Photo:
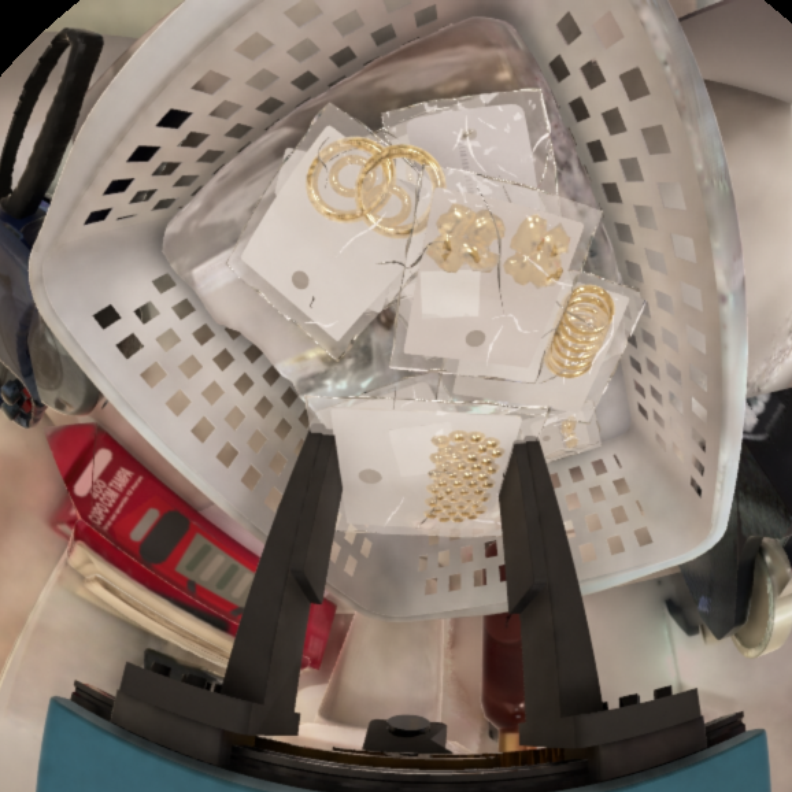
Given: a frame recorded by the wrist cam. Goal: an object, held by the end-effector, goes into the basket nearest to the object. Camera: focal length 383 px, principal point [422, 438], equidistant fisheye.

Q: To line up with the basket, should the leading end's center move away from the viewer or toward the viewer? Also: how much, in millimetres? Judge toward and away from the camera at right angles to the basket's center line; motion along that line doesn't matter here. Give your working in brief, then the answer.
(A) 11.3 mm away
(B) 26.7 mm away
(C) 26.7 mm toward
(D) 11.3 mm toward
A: Leading end at [411, 474], basket at [418, 433]
Gap along the axis ≈ 5.3 mm
Pushed straight in, it lands at [413, 461]
Its miss has a component of 28.6 px away from the viewer
Scale that way ≈ 2.52 px/mm
Offset = 28.6 / 2.52 = 11.3 mm
=> D
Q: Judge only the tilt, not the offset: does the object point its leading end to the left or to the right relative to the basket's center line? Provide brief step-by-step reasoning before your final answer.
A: Leading end at [411, 474]
10 mm back along its center line: [410, 502]
If it were straight, that would be at [408, 501]
The difference has a component of 2.8 px to the right
At about 3.71 px/mm, that's 2.8 / 3.71 = 0.8 mm
Its back end leans asin(0.8 / 10) = 5° that way, so its leading end points to the left
=> Left
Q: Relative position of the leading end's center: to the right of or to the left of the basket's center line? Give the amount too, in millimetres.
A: Left, 0.5 mm
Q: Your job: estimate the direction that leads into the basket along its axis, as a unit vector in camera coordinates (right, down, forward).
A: [0.08, -0.67, 0.74]
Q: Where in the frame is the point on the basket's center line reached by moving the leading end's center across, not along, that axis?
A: [417, 446]
